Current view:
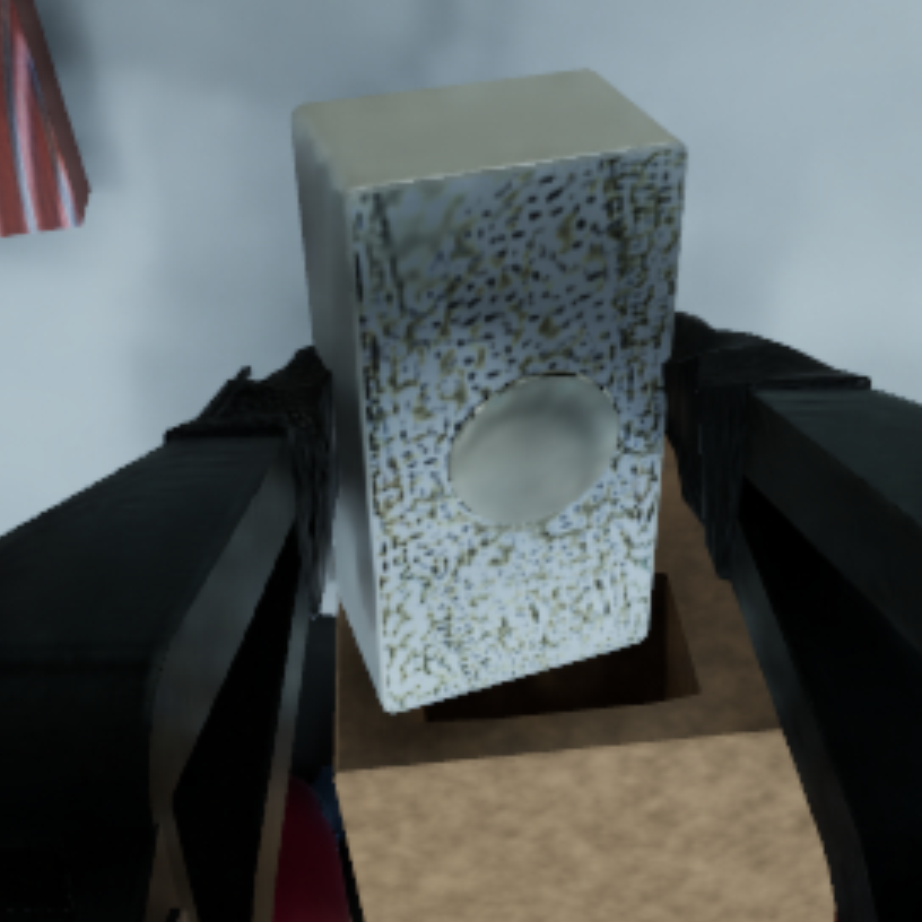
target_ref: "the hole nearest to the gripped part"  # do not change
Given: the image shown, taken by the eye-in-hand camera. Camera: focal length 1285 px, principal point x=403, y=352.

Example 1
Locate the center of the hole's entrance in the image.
x=545, y=645

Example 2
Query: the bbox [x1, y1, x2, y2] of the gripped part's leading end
[338, 536, 648, 718]

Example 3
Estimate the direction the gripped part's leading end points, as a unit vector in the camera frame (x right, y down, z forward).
[0.05, 0.82, 0.56]

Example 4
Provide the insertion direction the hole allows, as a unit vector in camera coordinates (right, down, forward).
[0.11, 0.83, 0.55]

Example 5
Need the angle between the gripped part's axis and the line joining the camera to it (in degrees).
43.8°

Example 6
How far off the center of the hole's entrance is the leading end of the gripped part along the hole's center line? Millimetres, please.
4.6 mm

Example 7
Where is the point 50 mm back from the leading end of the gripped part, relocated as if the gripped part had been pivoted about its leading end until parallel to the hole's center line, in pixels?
x=456, y=302

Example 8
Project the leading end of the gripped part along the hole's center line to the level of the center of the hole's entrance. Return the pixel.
x=491, y=645

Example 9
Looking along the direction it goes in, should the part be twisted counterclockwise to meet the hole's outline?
No.

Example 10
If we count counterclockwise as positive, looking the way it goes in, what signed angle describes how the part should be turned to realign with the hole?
-16.2°

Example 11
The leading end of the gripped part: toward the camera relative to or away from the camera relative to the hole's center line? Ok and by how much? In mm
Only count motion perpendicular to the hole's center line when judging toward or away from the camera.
Away, 0.7 mm

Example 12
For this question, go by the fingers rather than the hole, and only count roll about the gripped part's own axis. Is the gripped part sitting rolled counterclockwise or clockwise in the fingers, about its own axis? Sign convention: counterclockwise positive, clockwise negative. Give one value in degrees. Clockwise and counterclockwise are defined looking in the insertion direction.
16.6
